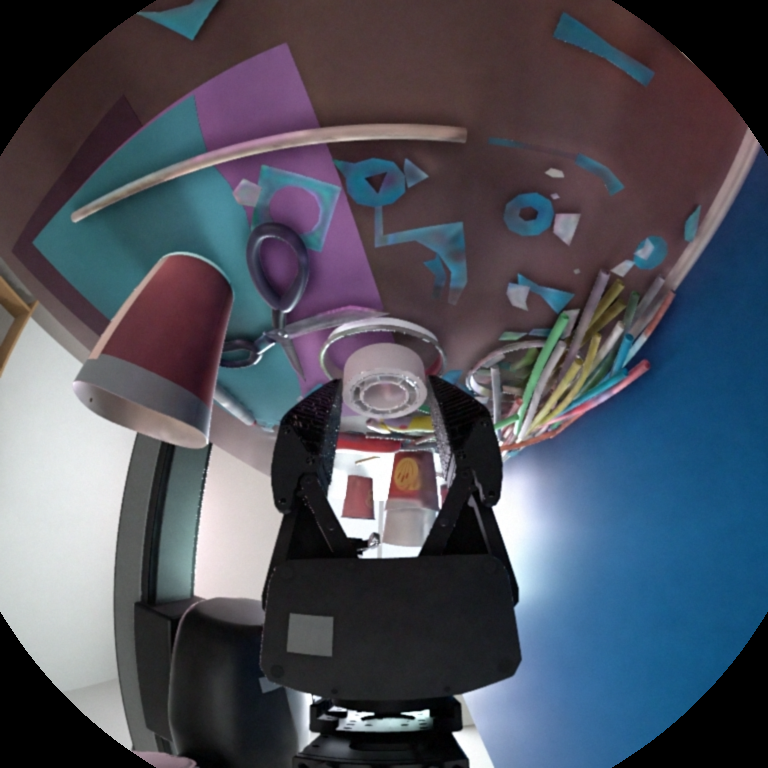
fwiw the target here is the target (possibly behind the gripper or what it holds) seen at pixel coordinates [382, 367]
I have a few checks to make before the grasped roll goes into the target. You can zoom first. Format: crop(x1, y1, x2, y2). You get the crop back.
crop(290, 230, 530, 470)
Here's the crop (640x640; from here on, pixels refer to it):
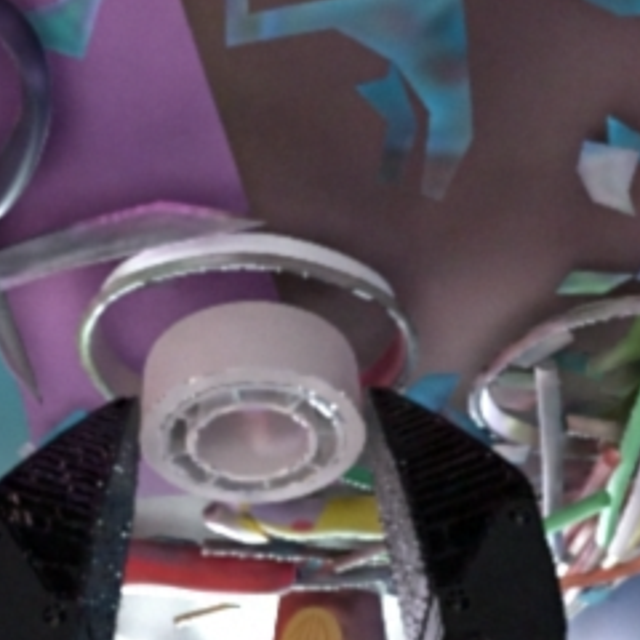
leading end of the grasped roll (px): (250, 377)
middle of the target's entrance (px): (247, 366)
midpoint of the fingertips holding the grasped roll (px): (251, 391)
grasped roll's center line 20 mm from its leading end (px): (252, 442)
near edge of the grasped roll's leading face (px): (253, 300)
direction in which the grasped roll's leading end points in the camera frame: [-0.02, -0.78, 0.63]
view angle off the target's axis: 59°
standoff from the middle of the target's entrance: 5.6 mm
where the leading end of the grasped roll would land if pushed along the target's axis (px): (251, 357)
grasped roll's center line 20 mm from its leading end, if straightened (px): (248, 451)
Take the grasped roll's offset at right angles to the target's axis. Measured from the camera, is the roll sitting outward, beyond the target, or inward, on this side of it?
Inward
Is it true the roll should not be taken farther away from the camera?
No
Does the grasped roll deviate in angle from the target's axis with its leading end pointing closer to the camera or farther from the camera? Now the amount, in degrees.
farther, 11°
